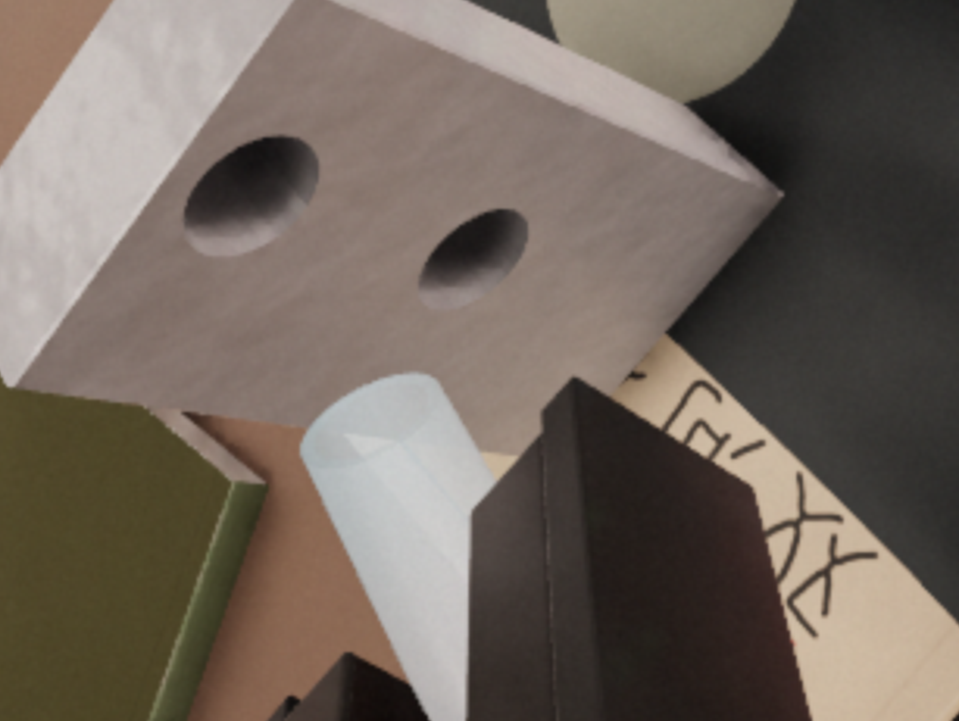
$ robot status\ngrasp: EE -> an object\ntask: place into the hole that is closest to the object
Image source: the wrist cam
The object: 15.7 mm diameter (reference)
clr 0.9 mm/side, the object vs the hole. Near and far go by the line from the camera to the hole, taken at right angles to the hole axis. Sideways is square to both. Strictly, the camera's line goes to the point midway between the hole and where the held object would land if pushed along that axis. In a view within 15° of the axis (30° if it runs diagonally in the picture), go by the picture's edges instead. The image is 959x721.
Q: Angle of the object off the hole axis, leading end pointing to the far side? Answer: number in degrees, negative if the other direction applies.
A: -4

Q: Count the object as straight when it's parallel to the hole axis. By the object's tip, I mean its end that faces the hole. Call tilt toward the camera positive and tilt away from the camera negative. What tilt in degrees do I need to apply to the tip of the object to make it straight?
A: -4°

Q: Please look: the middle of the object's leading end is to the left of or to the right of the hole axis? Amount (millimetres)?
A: Left, 4.0 mm

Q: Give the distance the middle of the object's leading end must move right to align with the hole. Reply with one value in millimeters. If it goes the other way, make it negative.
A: 4.0
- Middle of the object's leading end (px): [371, 422]
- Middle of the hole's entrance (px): [252, 197]
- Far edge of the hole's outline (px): [279, 235]
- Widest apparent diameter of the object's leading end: 156 px
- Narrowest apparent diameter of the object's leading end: 68 px
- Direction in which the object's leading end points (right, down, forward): [-0.39, -0.68, 0.63]
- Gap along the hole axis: 31.7 mm
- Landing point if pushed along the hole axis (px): [222, 217]
